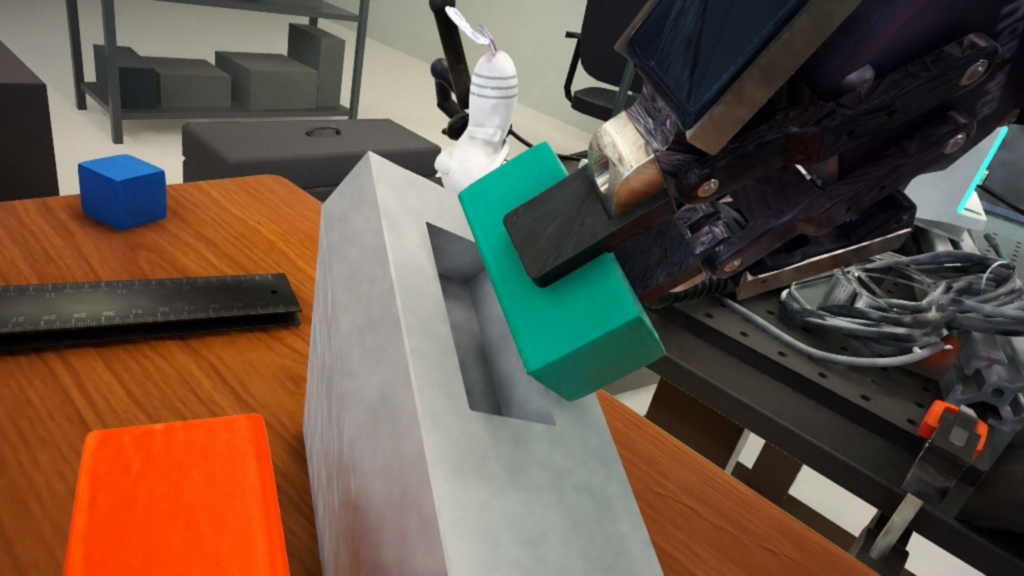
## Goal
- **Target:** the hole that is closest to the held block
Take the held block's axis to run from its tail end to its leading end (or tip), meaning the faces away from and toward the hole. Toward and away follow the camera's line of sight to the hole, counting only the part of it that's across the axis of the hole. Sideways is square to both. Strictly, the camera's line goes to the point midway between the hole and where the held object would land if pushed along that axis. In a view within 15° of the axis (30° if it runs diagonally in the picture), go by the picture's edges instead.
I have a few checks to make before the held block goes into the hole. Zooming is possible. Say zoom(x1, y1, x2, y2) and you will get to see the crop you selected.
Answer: zoom(250, 130, 690, 570)
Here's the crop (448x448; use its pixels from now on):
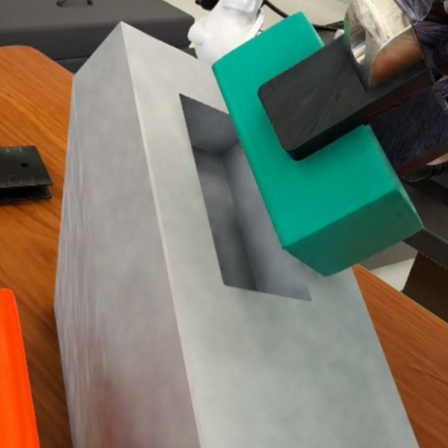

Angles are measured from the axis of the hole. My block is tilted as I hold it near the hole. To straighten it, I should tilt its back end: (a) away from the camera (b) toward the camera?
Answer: b

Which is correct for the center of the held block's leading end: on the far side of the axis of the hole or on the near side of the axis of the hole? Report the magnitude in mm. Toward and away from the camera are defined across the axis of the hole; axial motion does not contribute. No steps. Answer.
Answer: 2.9 mm to the near side

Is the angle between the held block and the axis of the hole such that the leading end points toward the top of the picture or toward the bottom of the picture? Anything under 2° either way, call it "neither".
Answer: Up

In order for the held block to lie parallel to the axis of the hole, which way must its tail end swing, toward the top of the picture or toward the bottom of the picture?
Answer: Up

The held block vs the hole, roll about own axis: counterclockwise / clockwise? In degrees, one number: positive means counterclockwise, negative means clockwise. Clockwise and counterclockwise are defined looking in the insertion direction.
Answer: 4
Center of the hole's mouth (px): x=242, y=192
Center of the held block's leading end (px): x=265, y=168
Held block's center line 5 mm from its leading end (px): x=281, y=159
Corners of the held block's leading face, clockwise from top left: x=208, y=62, x=254, y=109, x=326, y=280, x=281, y=250
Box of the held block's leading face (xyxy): [208, 62, 326, 280]
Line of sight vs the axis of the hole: 58°
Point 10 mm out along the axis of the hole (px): x=266, y=172
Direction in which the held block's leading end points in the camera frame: [-0.85, 0.49, 0.20]
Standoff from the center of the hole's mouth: 12.2 mm
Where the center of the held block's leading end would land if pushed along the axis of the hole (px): x=235, y=193
